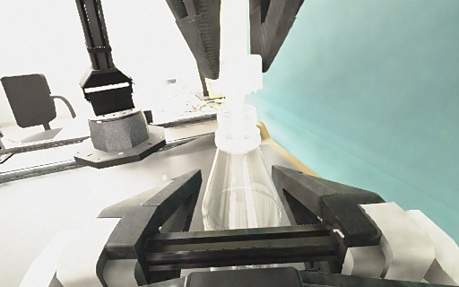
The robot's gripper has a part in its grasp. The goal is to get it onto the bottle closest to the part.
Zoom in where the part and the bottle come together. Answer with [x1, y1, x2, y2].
[180, 10, 290, 120]
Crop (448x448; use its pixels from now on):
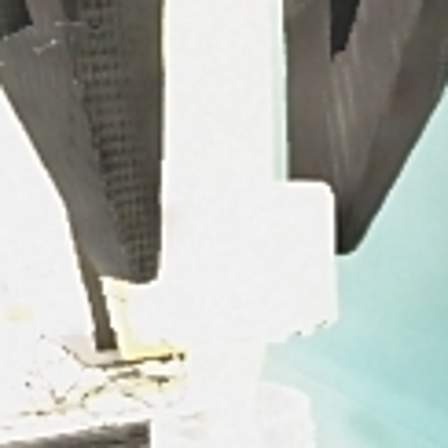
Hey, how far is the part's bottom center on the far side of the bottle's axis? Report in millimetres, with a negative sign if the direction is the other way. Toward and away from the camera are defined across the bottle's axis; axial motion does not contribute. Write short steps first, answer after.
Bottom at (233, 323), bottle at (231, 403)
Gap along the axis ≈ 13.6 mm
Pushed straight on, it lands at (236, 411)
Its miss has a component of 8.6 px closer to the camera
Scale that way ≈ 1.89 px/mm
Offset = 8.6 / 1.89 = 4.6 mm
Answer: -4.6
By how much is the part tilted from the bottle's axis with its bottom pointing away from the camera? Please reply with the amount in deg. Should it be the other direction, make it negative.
-1
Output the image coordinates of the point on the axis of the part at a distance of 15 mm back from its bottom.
(226, 216)
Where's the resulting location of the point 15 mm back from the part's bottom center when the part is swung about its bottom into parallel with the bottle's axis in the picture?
(228, 216)
